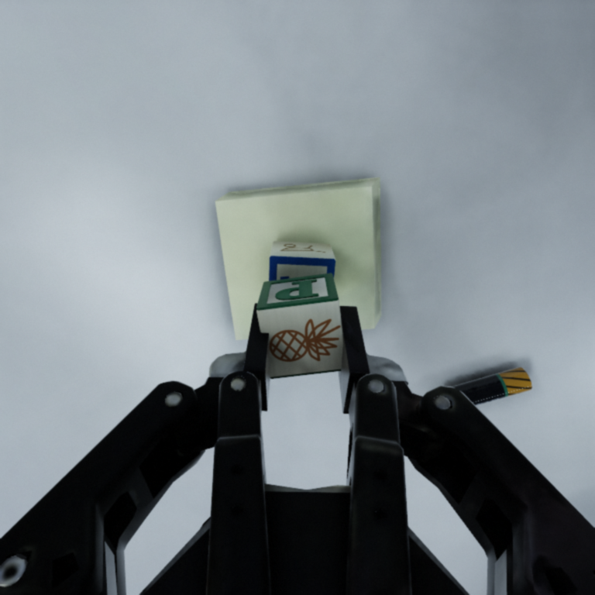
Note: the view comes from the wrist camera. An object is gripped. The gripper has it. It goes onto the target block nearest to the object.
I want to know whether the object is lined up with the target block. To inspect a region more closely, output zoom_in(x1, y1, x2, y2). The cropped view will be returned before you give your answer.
zoom_in(210, 240, 360, 390)
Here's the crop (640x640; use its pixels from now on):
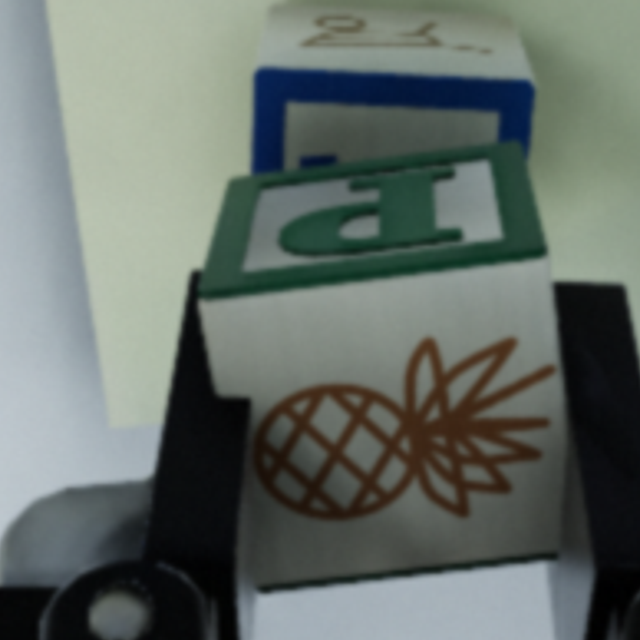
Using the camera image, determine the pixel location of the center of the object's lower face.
[393, 294]
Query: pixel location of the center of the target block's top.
[387, 208]
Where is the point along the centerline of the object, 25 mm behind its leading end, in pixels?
[394, 406]
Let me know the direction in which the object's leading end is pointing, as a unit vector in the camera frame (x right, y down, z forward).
[0.01, -0.36, 0.93]
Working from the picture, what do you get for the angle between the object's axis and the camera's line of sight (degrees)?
23°
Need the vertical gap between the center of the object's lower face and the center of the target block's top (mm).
10.1 mm
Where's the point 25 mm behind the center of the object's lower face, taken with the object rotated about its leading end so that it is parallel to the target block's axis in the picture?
[398, 407]
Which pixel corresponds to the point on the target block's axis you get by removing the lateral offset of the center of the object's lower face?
[389, 243]
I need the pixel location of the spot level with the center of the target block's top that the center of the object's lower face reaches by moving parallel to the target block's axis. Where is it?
[392, 257]
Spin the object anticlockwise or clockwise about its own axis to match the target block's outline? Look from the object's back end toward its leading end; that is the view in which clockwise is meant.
clockwise
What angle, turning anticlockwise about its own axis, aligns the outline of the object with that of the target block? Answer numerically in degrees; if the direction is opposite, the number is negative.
-11
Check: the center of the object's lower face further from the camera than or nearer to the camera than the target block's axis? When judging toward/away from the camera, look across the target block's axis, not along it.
further
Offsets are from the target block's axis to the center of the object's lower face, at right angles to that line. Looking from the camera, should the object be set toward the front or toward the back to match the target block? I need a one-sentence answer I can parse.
It should be set toward the front.
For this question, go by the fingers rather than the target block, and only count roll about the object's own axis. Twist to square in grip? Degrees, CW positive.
+9°
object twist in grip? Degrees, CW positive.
-9°
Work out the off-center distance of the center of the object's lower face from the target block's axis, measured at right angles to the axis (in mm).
5.6 mm
